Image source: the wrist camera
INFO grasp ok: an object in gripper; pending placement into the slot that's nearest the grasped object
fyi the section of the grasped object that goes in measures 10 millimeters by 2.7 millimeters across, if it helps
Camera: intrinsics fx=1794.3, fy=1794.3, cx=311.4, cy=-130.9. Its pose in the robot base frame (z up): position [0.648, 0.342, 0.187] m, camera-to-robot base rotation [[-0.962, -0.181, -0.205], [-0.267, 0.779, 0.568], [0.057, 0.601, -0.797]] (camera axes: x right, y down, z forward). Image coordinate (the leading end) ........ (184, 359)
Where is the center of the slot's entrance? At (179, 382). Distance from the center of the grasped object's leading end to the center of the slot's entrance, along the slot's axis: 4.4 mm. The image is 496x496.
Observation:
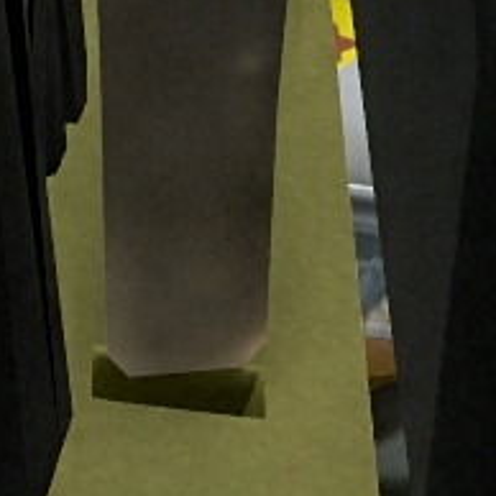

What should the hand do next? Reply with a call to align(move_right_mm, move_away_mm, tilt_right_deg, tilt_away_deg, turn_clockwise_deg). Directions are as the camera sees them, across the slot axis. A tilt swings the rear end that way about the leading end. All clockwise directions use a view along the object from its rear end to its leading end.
align(0.2, 1.7, 12, 1, 5)

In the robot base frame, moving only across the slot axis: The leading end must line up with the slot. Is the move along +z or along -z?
-z

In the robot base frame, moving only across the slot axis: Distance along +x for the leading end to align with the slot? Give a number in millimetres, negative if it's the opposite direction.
-0.7

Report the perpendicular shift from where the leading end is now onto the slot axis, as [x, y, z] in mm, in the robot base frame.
[-0.7, 0.0, -1.6]

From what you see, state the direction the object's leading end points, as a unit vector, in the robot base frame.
[-0.21, 0.98, 0.04]

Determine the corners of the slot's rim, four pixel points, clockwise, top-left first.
(93, 344), (263, 366), (265, 420), (91, 398)

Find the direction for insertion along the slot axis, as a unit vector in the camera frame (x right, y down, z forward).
[-0.27, 0.78, 0.57]

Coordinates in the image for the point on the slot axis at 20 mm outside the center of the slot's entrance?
(255, 173)

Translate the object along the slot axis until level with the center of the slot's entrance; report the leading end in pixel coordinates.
(169, 401)

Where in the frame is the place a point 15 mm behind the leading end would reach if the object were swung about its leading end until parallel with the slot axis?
(242, 199)
